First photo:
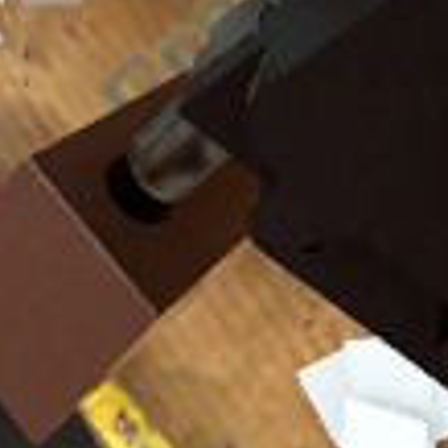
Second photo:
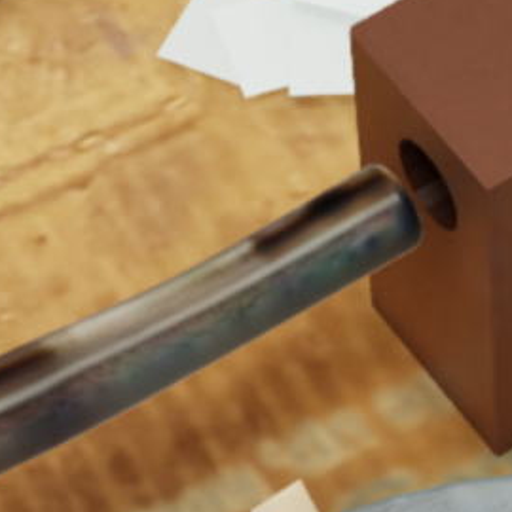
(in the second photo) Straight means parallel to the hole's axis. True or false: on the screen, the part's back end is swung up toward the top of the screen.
True
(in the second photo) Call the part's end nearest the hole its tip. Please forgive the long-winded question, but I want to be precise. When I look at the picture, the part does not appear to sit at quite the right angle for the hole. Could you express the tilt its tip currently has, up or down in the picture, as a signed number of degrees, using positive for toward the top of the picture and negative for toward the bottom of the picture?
-2.8°
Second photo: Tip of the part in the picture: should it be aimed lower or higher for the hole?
higher
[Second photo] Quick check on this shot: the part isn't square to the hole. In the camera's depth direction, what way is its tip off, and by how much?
Toward the camera, 2.5°
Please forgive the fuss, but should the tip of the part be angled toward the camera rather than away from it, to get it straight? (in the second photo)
No
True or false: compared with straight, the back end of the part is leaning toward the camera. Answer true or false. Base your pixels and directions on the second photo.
false
